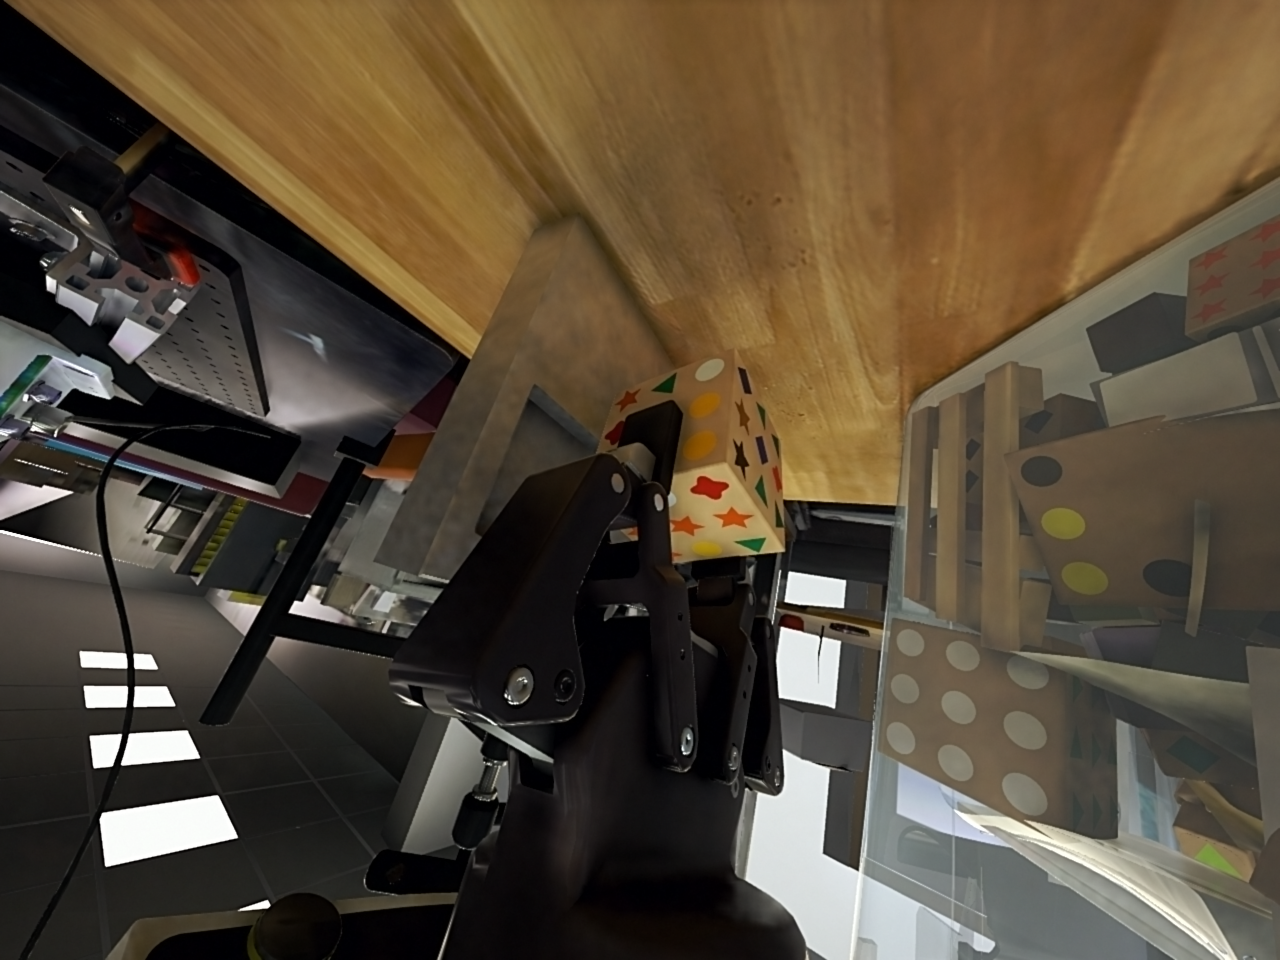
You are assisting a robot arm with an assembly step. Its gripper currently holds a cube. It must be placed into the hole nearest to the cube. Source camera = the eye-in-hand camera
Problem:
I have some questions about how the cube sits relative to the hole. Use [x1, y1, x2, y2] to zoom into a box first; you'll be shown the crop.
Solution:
[390, 250, 900, 760]
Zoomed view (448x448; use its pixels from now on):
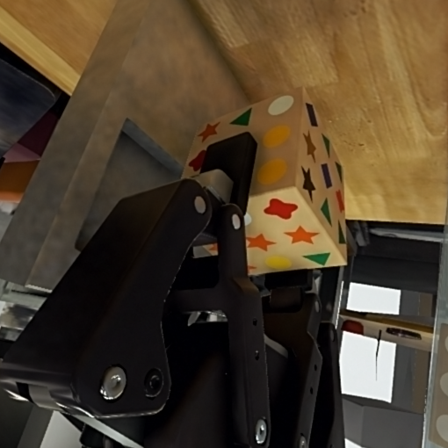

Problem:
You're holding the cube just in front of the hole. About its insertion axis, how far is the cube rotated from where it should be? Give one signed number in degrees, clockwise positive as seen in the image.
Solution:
+12°

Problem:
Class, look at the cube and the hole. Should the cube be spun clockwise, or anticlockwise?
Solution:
anticlockwise

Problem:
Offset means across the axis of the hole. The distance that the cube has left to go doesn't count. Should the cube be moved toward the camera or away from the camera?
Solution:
toward the camera

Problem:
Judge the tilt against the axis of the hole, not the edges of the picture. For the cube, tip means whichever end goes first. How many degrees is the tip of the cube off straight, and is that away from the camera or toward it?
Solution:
2°, away from the camera

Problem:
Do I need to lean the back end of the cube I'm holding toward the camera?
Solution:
No.

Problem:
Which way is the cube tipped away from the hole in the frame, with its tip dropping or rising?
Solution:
dropping

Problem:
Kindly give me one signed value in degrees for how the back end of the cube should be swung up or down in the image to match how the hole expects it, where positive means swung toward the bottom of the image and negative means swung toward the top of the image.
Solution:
+14°
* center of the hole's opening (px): (147, 207)
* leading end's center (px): (215, 202)
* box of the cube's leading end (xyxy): [166, 126, 249, 276]
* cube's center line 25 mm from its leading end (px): (258, 191)
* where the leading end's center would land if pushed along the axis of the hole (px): (181, 199)
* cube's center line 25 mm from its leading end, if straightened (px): (260, 204)
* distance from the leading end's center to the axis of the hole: 26.2 mm
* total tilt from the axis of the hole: 14 deg
